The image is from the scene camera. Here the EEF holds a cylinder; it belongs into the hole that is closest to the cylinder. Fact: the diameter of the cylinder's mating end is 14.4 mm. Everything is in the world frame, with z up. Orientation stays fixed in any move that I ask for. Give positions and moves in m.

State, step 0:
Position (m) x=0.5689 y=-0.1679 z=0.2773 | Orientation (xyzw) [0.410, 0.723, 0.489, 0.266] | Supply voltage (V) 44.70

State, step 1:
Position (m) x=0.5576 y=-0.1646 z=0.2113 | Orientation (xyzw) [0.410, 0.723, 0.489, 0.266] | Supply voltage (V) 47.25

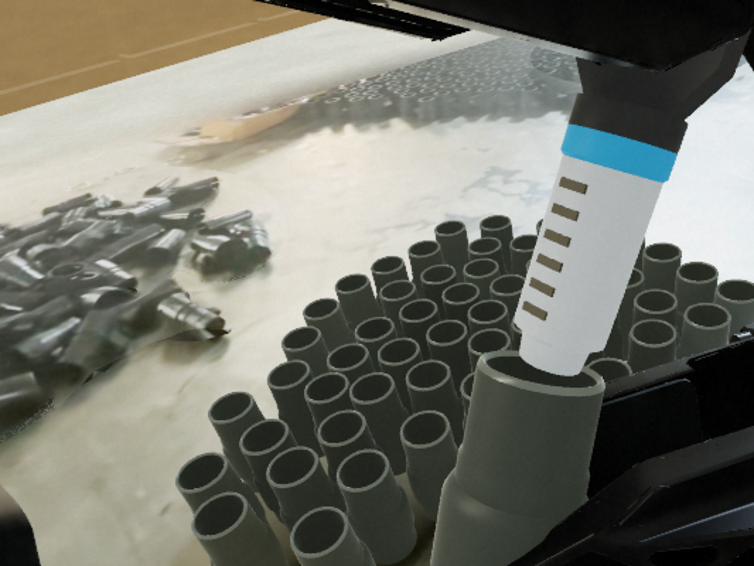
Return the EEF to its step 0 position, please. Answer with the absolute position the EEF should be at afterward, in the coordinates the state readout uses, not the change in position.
x=0.5689 y=-0.1679 z=0.2773
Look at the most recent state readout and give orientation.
[0.410, 0.723, 0.489, 0.266]
